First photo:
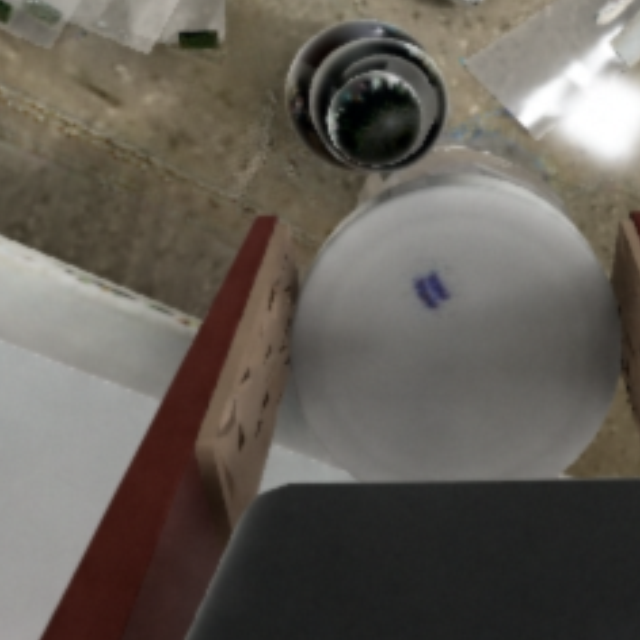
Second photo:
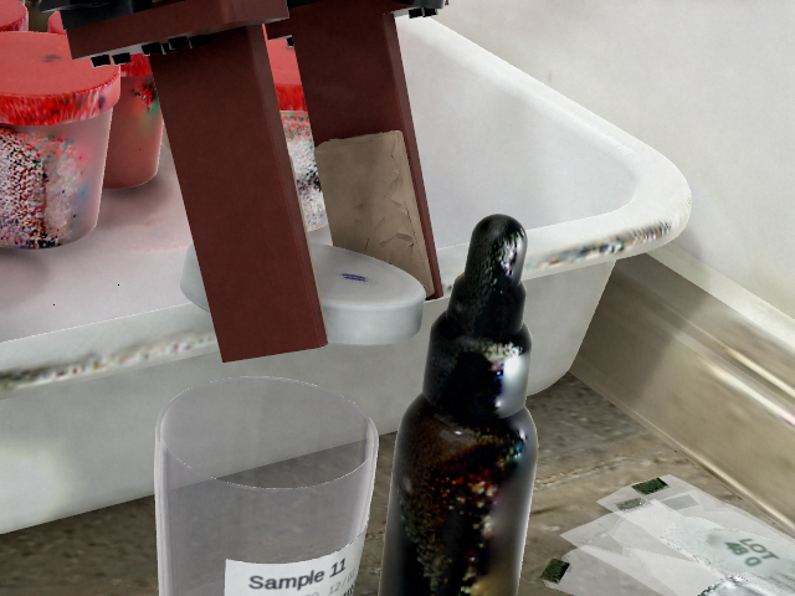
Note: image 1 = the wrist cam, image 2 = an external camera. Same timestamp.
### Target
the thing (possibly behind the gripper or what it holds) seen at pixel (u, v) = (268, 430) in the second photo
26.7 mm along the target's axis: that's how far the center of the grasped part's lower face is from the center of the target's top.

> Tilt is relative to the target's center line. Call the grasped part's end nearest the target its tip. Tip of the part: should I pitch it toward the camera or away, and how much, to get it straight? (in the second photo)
Away, 11.9°

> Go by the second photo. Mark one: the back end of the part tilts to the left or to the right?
right

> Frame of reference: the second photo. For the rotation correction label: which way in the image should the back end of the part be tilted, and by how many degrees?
Left, 5.6°

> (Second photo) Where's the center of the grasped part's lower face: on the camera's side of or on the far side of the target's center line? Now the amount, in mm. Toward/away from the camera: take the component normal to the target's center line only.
10 mm to the far side

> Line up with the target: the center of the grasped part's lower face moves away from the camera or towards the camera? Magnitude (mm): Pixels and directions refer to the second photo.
10 mm towards
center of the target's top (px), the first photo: (475, 271)
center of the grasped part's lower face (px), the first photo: (456, 327)
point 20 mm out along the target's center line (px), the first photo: (504, 306)
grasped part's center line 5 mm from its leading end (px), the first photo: (456, 340)
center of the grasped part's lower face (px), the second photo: (300, 305)
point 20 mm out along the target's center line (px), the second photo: (274, 351)
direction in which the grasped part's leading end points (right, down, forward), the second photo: [-0.19, 0.95, 0.25]
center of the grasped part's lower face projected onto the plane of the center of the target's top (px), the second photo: (291, 409)
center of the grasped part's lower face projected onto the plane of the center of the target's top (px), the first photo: (426, 276)
